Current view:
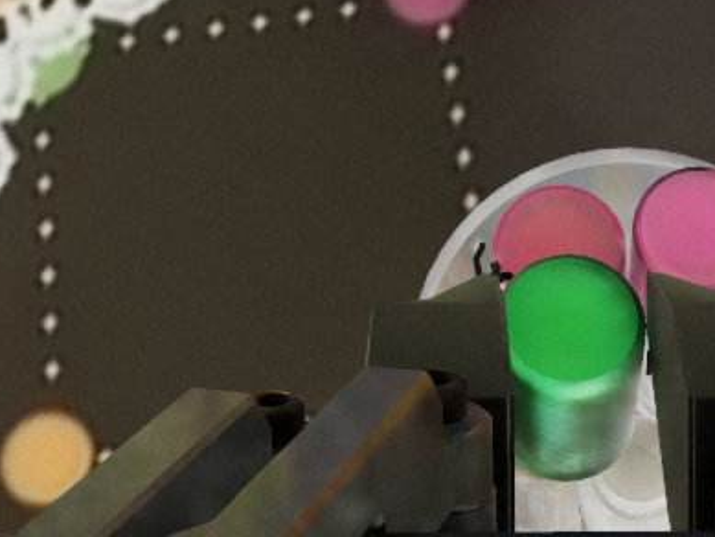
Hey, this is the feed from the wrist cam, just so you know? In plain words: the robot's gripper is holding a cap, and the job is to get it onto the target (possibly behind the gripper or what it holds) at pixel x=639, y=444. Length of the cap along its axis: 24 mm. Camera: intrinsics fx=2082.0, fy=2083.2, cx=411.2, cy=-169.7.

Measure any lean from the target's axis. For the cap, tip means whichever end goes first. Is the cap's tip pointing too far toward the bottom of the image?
Yes
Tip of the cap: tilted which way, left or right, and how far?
3.2° to the left
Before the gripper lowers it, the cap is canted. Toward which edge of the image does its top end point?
Right
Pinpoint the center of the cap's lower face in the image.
(563, 412)
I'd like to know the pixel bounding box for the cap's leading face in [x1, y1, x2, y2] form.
[493, 347, 634, 480]
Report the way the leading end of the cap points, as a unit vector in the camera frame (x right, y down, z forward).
[0.03, 0.64, 0.77]
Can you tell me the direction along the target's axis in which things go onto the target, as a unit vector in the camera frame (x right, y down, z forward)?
[0.08, 0.48, 0.87]
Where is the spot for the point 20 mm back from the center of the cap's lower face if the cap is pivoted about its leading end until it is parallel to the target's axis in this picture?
(559, 368)
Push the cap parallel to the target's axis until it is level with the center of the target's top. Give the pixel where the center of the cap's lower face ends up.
(566, 445)
